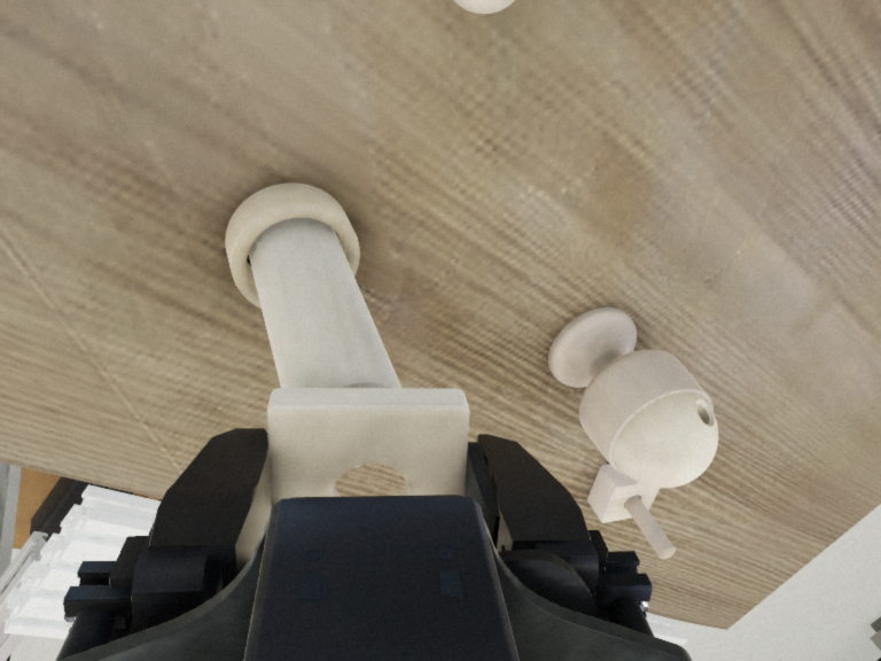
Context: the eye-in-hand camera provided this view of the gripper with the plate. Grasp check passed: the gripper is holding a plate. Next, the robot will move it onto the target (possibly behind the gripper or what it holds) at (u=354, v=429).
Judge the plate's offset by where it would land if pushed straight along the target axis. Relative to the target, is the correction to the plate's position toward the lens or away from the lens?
Toward the lens

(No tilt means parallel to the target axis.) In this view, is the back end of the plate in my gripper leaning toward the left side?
Yes

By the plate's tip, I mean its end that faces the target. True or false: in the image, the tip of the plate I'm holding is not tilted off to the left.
True

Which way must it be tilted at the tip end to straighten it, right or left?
left

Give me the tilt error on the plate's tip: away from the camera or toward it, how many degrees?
Away from the camera, 19°

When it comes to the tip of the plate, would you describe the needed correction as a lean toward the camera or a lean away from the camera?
Toward

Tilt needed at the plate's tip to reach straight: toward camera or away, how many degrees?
Toward, 19°
